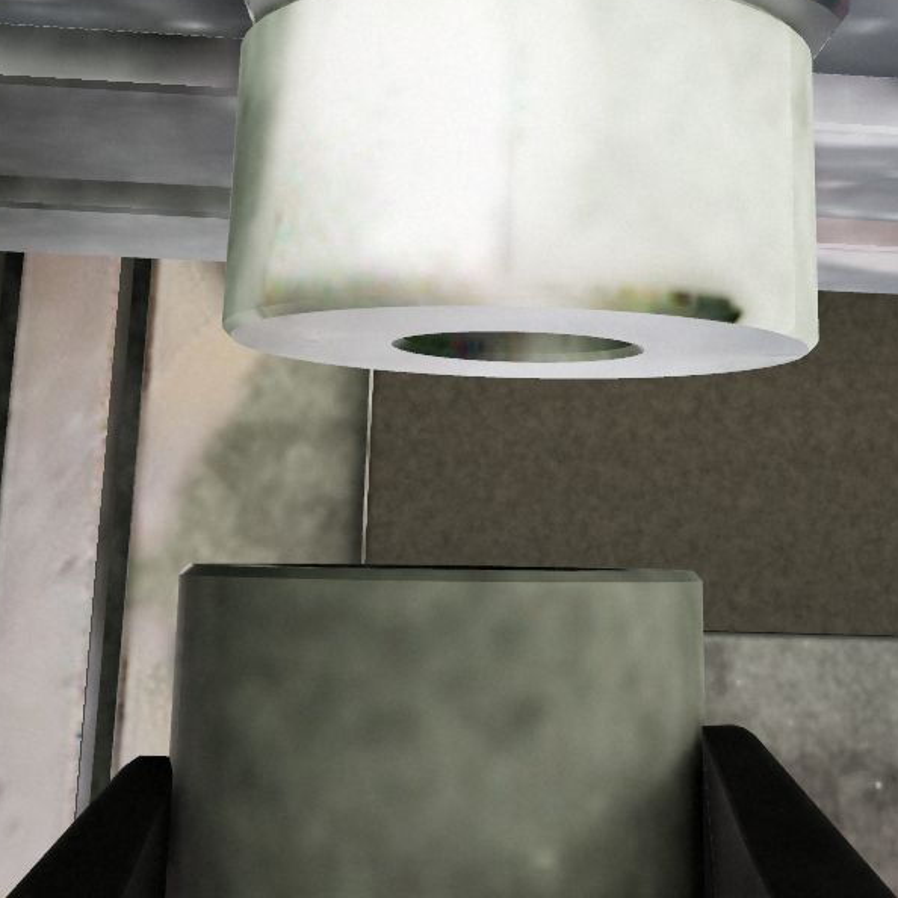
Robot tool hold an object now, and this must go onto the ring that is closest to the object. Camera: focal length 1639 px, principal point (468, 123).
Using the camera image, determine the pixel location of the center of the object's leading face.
(441, 567)
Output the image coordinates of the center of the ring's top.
(517, 348)
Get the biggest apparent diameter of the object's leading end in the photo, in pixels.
519
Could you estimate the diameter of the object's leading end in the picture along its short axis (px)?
6
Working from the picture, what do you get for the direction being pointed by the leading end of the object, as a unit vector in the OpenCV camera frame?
[0.01, -0.97, 0.25]
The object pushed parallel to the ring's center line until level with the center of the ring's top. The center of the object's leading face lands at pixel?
(449, 345)
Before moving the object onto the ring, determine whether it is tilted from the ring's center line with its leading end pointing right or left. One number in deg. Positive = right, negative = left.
-1
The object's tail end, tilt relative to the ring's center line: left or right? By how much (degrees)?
1 degree right
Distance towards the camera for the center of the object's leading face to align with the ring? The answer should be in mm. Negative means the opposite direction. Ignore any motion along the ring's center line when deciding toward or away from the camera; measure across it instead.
-0.4
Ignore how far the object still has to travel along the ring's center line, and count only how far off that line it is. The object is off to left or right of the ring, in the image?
Left
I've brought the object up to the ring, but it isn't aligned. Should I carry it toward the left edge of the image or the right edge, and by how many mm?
The right edge, 4.7 mm
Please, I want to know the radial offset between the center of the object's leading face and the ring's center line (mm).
4.7
